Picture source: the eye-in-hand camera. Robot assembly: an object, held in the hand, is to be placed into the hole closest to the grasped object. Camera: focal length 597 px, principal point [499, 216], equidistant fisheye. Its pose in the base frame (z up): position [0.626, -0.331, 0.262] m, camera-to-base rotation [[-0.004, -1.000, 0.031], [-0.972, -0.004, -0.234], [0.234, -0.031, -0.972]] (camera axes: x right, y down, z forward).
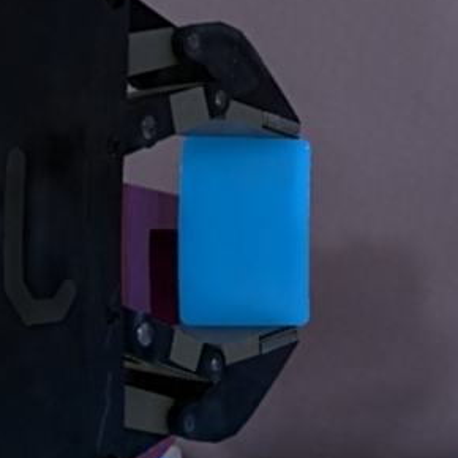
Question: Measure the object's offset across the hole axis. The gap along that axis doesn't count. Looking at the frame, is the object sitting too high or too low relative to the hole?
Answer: Too high

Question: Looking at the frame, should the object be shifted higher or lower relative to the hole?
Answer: Lower

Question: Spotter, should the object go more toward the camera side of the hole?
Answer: No

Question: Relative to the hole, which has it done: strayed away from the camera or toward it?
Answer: toward

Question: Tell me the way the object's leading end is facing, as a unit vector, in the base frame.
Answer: [0.01, 0.99, 0.12]

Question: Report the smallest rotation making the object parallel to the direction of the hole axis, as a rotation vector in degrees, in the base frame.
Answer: [-7, 0, 0]

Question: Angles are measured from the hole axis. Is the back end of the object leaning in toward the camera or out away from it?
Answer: away

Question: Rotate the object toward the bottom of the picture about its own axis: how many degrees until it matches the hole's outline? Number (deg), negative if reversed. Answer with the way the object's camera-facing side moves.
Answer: 0

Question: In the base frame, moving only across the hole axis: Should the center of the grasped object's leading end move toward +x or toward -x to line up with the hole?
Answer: -x

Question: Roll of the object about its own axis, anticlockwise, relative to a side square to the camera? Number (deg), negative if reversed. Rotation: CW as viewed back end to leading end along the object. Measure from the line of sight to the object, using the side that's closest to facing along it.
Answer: 0
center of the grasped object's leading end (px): [185, 230]
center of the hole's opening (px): [166, 319]
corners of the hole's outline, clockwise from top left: [148, 228], [178, 229], [185, 394], [158, 419]
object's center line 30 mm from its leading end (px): [285, 232]
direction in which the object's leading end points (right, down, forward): [-0.94, -0.02, -0.35]
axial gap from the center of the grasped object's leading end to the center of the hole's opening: 7.0 mm
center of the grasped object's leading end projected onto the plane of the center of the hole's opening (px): [163, 230]
